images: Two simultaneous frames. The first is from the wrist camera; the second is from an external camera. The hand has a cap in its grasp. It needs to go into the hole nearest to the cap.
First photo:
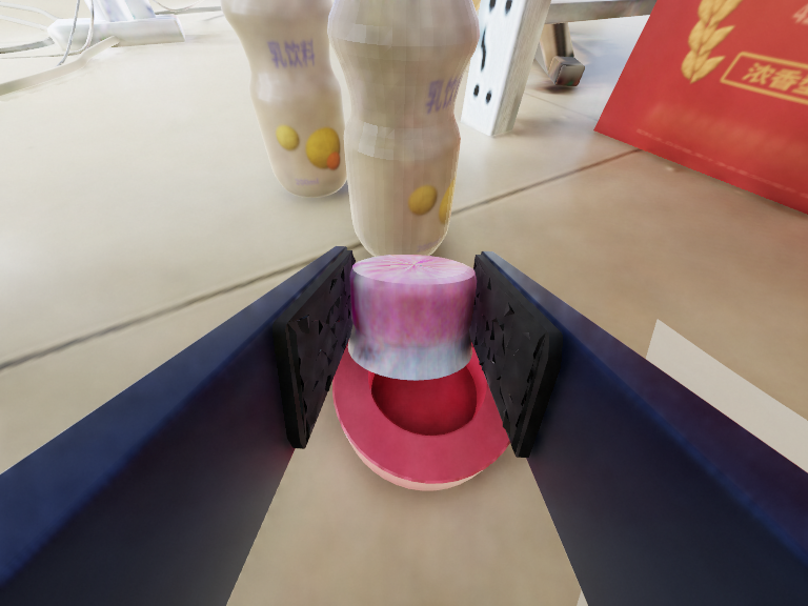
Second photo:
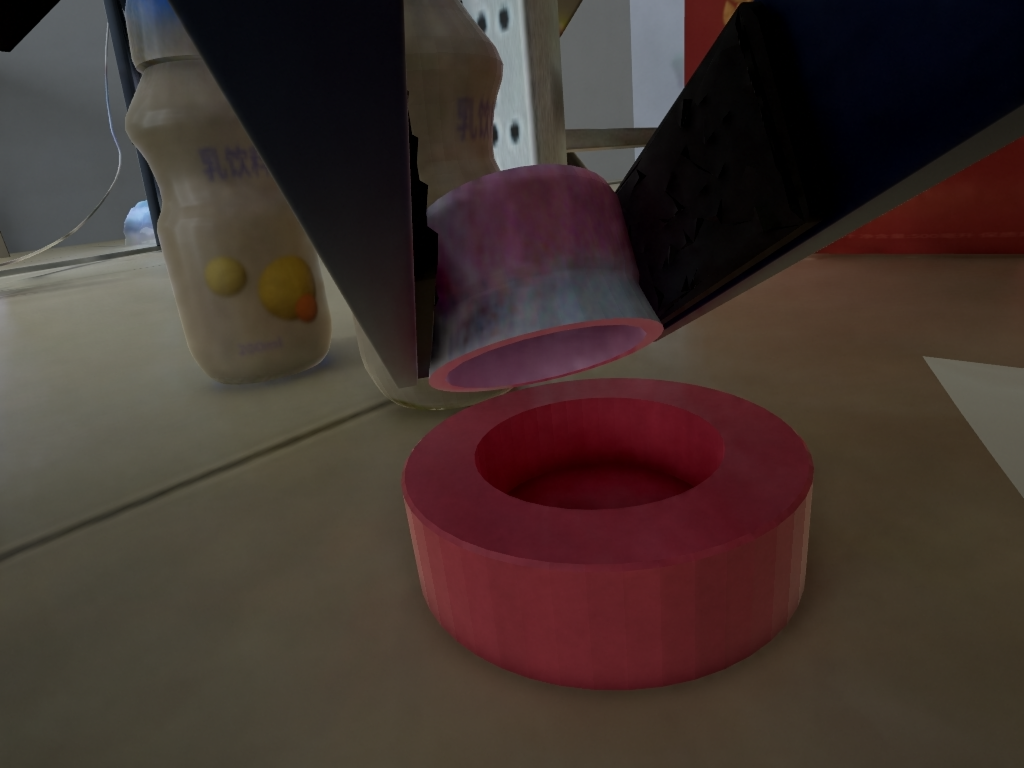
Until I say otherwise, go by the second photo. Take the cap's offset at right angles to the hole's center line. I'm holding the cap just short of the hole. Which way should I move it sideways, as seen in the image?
Right.

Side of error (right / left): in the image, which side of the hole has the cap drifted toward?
Left

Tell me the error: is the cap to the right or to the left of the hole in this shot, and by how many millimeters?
To the left, 7 millimeters

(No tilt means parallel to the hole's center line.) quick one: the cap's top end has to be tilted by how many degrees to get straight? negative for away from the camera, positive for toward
+29°

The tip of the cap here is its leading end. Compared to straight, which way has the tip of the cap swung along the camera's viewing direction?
Toward the camera

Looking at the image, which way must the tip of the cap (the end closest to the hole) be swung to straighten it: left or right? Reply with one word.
left

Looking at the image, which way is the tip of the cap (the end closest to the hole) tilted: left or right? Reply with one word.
right
